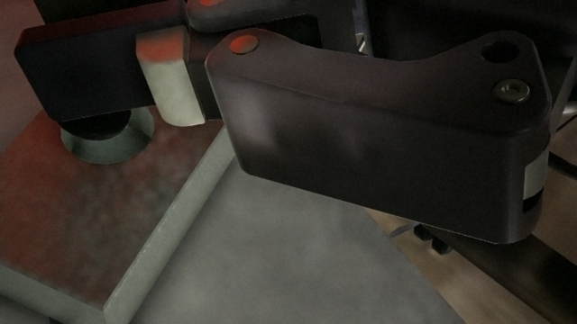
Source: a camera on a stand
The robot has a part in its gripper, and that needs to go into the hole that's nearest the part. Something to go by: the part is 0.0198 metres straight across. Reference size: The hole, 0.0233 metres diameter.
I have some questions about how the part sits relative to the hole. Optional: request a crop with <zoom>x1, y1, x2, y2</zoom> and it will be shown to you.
<zoom>0, 20, 210, 230</zoom>
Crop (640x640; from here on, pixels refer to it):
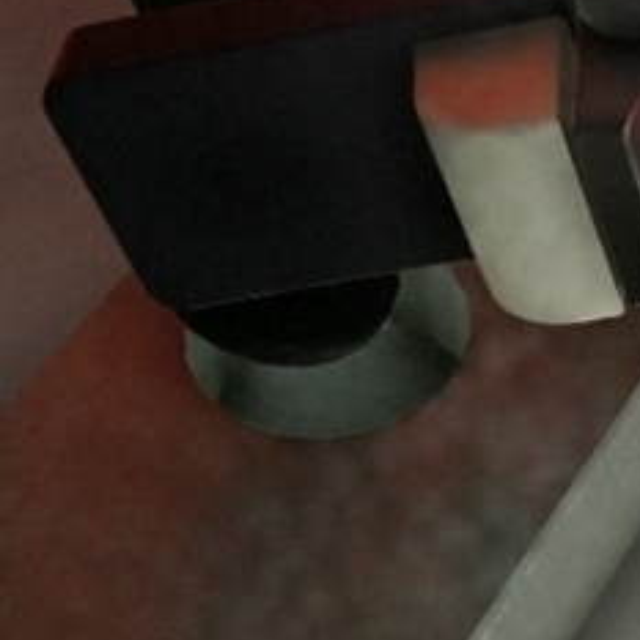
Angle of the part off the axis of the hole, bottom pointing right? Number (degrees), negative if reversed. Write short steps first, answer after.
Bottom at x=274, y=280
10 mm back along its center line: x=299, y=198
If it were straight, that would be at x=256, y=197
The difference has a component of 41.6 px right
At about 12.95 px/mm, that's 41.6 / 12.95 = 3.2 mm
Its tail end leans asin(3.2 / 10) = 19° that way, so its bottom points left
Final answer: -19
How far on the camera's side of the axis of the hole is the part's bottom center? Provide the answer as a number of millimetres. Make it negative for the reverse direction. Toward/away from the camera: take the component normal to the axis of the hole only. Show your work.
Bottom at x=274, y=280, hole at x=329, y=328
Gap along the axis ≈ 3.8 mm
Pushed straight in, it lands at x=280, y=309
Its miss has a component of 27.0 px away from the camera
Scale that way ≈ 8.95 px/mm
Offset = 27.0 / 8.95 = 3.0 mm
Final answer: -3.0
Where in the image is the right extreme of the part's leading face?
x=392, y=284
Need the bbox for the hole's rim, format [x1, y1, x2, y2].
[185, 226, 469, 438]
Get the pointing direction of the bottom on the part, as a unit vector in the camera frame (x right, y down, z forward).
[-0.39, 0.61, 0.69]
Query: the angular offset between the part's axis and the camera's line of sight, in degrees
43 deg
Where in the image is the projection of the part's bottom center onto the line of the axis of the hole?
x=323, y=299
